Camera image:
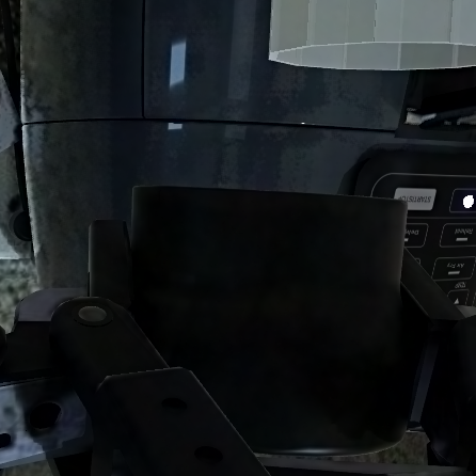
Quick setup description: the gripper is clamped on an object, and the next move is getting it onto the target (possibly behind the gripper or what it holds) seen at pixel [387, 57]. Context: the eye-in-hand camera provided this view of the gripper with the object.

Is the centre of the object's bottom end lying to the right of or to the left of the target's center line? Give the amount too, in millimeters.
left, 19.1 mm
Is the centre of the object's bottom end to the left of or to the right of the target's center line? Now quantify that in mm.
left, 19.1 mm
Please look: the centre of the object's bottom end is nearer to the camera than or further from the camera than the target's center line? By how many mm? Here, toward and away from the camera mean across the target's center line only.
nearer, 6.9 mm
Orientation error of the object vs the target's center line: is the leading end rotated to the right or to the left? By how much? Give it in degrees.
0 degrees
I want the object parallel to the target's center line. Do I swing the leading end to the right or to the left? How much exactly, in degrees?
0 degrees
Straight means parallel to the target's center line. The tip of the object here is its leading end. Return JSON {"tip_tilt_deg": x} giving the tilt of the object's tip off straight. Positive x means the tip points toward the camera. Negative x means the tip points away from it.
{"tip_tilt_deg": -3}
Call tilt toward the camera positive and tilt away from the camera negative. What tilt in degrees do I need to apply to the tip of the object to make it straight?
+3°
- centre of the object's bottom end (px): (265, 192)
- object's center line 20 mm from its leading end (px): (259, 305)
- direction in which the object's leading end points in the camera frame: [0.05, -1.00, -0.01]
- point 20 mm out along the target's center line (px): (380, 171)
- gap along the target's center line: 24.4 mm
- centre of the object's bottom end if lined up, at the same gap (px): (378, 196)
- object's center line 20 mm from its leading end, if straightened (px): (259, 304)
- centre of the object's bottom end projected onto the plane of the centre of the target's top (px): (273, 52)
